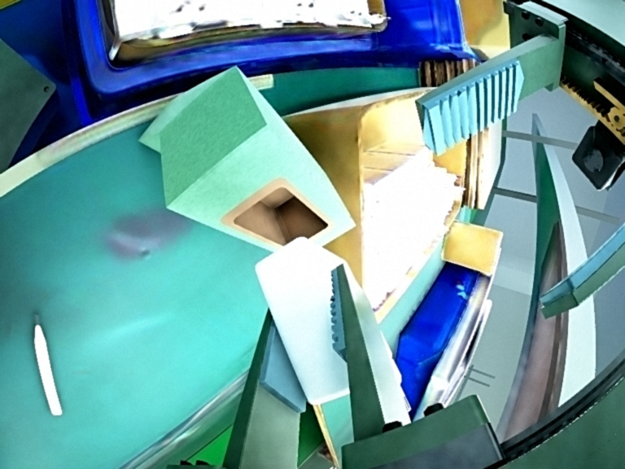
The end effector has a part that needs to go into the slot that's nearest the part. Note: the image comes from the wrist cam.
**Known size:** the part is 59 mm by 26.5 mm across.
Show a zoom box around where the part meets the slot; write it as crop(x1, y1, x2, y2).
crop(210, 110, 460, 360)
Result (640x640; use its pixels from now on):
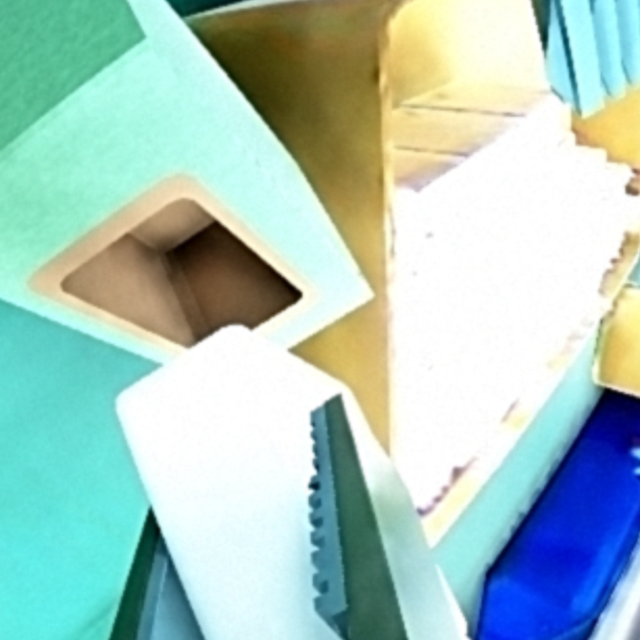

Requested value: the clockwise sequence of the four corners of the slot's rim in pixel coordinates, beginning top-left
(51, 286), (184, 192), (307, 296), (207, 358)

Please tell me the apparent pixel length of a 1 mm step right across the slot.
4.7

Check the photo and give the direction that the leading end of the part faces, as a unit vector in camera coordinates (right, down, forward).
[-0.39, -0.82, 0.42]

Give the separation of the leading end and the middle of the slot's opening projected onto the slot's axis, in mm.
25.0 mm

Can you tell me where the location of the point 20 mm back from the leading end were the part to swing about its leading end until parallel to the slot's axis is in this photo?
(286, 478)

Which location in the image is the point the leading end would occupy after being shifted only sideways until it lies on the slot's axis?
(243, 392)

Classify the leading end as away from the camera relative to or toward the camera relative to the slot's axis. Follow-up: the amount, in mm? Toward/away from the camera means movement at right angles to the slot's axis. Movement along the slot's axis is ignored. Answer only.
Toward, 2.9 mm

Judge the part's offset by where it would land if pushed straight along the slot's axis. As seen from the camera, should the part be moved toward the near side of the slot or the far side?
far

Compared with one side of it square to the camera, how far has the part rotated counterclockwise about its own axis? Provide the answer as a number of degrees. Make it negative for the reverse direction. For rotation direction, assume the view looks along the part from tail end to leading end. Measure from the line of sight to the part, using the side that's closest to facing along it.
19

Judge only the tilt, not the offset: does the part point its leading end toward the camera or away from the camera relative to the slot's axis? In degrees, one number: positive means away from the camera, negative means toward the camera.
1

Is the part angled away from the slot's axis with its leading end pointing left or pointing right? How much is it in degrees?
0°

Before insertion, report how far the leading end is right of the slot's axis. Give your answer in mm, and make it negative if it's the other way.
0.7
